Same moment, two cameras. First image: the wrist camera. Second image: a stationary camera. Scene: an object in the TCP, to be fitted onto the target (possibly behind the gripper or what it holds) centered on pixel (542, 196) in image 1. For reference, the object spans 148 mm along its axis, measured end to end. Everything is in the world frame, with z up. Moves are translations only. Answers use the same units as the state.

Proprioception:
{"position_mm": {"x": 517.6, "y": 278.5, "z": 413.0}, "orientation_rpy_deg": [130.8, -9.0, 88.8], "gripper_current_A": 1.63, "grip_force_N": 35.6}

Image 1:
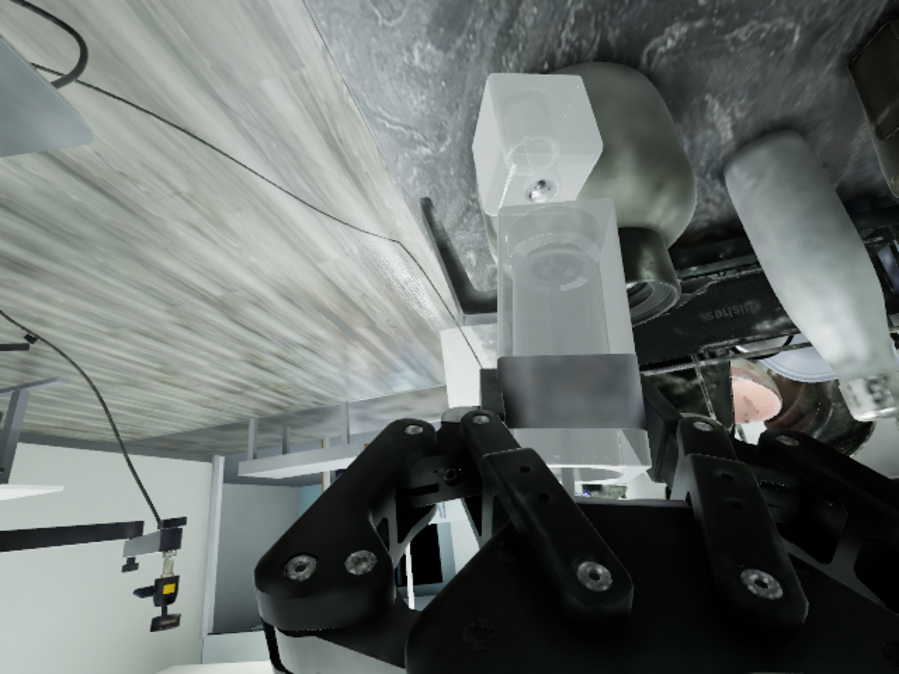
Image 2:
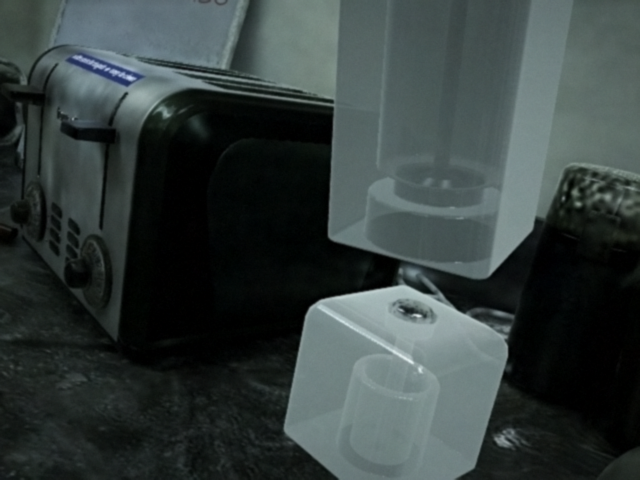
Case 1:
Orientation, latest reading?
[130.8, -9.0, 88.8]
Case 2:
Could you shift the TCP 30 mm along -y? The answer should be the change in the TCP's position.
{"x": 0.0, "y": -30.0, "z": 0.0}
